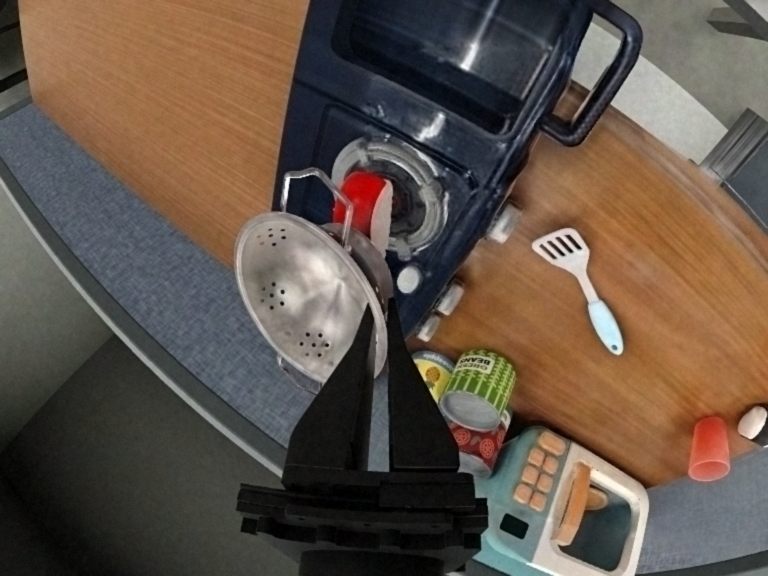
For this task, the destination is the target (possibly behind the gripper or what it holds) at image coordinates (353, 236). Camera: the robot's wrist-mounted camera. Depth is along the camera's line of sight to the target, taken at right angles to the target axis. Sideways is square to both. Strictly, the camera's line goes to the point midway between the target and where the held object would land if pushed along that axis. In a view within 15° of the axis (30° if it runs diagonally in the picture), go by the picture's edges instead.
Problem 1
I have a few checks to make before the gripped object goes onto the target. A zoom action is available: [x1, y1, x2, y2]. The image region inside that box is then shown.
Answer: [240, 160, 440, 360]
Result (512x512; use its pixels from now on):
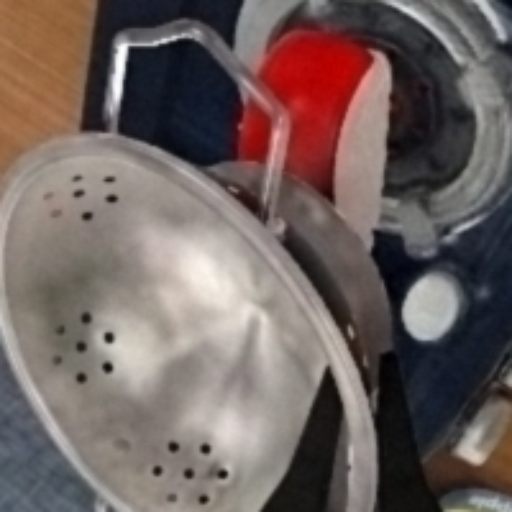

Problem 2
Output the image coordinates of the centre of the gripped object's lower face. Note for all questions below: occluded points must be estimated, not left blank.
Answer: (272, 292)

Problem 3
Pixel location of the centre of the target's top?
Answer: (289, 196)

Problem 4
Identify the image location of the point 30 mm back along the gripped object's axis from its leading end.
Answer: (181, 361)

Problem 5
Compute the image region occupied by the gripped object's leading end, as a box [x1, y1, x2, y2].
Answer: [168, 160, 394, 412]

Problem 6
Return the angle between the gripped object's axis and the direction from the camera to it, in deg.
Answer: 48 degrees

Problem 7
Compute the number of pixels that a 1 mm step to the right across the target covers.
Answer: 4.4

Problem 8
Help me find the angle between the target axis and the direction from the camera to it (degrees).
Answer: 48 degrees

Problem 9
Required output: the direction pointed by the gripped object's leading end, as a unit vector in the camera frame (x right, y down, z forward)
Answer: [0.53, -0.47, 0.71]

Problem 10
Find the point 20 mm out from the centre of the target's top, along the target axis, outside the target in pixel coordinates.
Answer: (240, 244)

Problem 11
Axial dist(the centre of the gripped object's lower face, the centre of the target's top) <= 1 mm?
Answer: no

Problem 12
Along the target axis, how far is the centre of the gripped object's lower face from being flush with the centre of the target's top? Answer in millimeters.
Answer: 22.8 mm

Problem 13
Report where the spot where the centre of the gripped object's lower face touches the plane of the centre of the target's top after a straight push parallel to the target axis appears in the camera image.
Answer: (326, 234)

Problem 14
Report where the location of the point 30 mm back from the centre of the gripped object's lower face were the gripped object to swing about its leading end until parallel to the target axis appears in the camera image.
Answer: (191, 381)

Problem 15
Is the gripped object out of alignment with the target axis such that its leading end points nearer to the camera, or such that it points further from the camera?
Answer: further

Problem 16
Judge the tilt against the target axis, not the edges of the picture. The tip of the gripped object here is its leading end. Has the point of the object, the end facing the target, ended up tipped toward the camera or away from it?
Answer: Away from it

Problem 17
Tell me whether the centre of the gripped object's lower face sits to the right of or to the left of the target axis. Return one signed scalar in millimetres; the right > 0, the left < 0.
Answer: +12.3

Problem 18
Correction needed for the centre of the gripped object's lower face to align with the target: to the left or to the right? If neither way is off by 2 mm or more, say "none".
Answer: left

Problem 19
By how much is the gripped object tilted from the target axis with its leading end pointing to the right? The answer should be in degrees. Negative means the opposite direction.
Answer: +8

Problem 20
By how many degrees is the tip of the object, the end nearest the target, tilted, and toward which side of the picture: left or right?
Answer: 8° to the right
